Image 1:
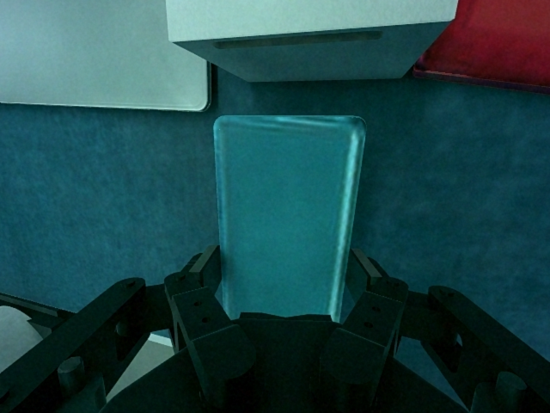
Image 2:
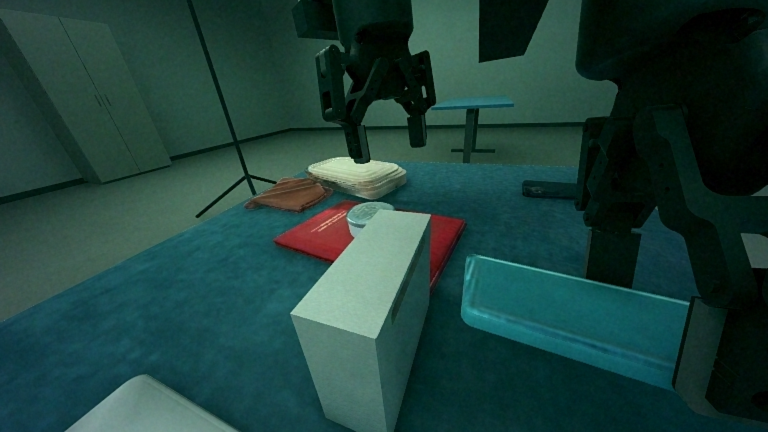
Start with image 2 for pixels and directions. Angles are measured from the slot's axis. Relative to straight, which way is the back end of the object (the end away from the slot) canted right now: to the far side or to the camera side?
Far side

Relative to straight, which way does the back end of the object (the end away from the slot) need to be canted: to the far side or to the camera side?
Camera side

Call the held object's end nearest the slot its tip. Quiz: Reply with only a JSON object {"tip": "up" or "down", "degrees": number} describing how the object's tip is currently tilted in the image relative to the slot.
{"tip": "up", "degrees": 3}

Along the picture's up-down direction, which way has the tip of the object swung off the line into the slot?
Upward

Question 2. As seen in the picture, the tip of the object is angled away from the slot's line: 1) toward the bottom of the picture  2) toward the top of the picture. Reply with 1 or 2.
2
